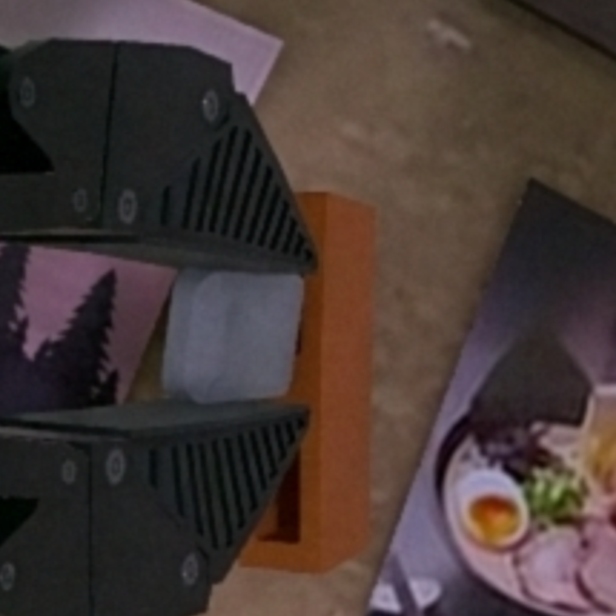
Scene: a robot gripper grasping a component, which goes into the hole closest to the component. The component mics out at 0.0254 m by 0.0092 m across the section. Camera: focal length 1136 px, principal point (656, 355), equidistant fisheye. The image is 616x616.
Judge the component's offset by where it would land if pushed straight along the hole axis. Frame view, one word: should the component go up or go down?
up

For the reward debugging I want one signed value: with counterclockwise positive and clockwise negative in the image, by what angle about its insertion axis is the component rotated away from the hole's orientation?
-8°

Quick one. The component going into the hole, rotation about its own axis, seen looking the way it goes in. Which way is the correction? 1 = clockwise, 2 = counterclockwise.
2

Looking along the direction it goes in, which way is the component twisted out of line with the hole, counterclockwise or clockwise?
It's twisted 8° clockwise out of line.

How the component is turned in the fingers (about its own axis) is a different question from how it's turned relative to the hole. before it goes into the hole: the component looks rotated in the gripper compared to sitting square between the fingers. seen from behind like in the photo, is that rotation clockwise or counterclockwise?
clockwise

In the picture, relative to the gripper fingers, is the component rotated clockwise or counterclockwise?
It's rotated clockwise.
